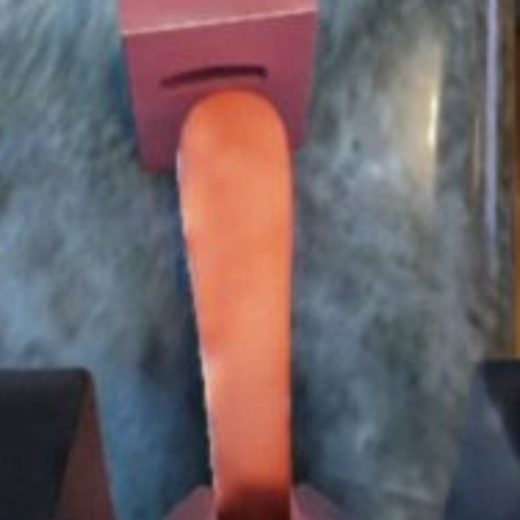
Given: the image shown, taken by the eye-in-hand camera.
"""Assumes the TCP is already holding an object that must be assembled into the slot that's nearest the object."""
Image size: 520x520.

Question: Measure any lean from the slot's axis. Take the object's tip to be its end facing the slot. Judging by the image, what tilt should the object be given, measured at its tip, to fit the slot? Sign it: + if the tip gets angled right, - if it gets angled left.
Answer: -6°
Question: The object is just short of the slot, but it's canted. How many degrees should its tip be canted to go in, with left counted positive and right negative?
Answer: +6°
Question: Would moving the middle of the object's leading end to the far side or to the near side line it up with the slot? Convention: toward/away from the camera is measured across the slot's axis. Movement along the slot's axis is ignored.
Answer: Near side
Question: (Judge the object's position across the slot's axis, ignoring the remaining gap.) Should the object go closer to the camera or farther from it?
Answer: Closer
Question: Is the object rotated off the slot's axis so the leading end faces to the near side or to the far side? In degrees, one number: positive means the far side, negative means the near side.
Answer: -6
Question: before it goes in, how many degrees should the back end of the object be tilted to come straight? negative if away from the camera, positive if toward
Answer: +6°
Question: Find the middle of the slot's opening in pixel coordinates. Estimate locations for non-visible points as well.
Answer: (212, 78)
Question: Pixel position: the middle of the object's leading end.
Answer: (231, 95)
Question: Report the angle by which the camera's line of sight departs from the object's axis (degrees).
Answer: 62°
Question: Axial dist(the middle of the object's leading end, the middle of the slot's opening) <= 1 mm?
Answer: Yes
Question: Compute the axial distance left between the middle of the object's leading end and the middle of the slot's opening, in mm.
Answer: 0 mm
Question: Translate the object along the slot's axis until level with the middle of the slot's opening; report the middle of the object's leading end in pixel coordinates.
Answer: (231, 93)
